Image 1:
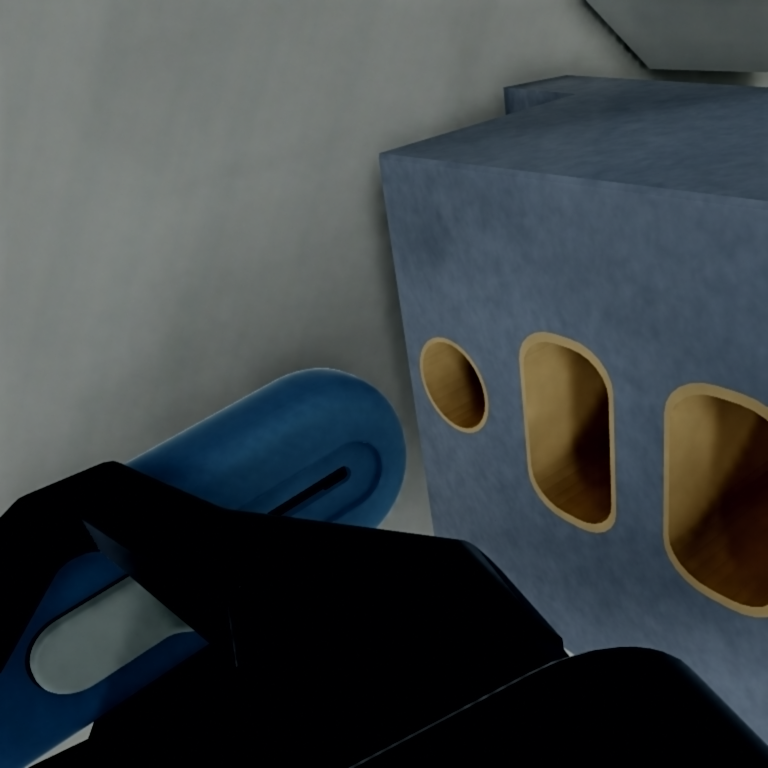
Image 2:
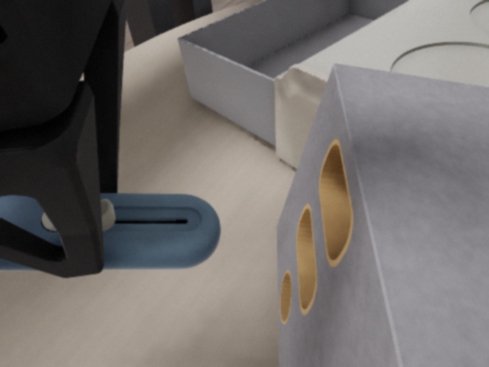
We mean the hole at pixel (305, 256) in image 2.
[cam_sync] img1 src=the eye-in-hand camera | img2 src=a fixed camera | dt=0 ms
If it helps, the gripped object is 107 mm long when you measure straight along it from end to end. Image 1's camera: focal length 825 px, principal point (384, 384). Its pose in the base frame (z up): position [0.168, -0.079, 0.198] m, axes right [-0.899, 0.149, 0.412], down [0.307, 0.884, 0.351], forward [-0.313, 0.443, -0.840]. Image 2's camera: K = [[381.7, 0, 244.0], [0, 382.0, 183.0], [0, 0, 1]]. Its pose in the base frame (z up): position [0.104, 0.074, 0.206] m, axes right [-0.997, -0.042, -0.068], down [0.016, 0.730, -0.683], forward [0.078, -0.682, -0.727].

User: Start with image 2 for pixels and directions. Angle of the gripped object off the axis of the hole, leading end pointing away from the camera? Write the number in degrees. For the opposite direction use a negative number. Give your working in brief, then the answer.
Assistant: Leading end at (220, 230)
50 mm back along its center line: (86, 230)
If it were straight, that would be at (89, 214)
The difference has a component of 1.4 px towards the camera
At about 0.83 px/mm, that's 1.4 / 0.83 = 1.7 mm
Its rear end leans asin(1.7 / 50) = 2° that way, so its leading end points away from the camera
Final answer: 2
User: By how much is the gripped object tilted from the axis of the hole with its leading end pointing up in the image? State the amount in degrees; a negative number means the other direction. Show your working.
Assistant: Leading end at (220, 230)
50 mm back along its center line: (86, 230)
If it were straight, that would be at (89, 214)
The difference has a component of 15.7 px down in the image
At about 2.69 px/mm, that's 15.7 / 2.69 = 5.8 mm
Its rear end leans asin(5.8 / 50) = 7° that way, so its leading end points up in the image
Final answer: 7
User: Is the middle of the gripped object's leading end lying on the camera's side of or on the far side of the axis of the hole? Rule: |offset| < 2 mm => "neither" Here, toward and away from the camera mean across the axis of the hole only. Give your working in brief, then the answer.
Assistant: Image 2: leading end at (220, 230), hole at (305, 256)
Image 1: leading end at (392, 419), hole at (566, 435)
Let g be the gap along the axis, d the offset away from image 2's camera, and s the offset downward in image 2
s ≈ -5.9 mm
In image 2 it looks 33.2 mm out along the axis: 0.97 g + 0.25 d + 0.01 s = 33.2
In image 1 it looks -16.7 mm across the axis (down is positive): -0.97 d + 0.25 s = -16.7
Solving: g = 30.2 mm, d = 15.7 mm
Final answer: Far side
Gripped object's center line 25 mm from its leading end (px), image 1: (263, 497)
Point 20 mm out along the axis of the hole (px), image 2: (249, 249)
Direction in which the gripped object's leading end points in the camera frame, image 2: [0.99, 0.02, 0.13]
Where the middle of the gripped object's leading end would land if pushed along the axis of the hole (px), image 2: (296, 239)
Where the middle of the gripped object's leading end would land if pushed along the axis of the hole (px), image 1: (523, 353)
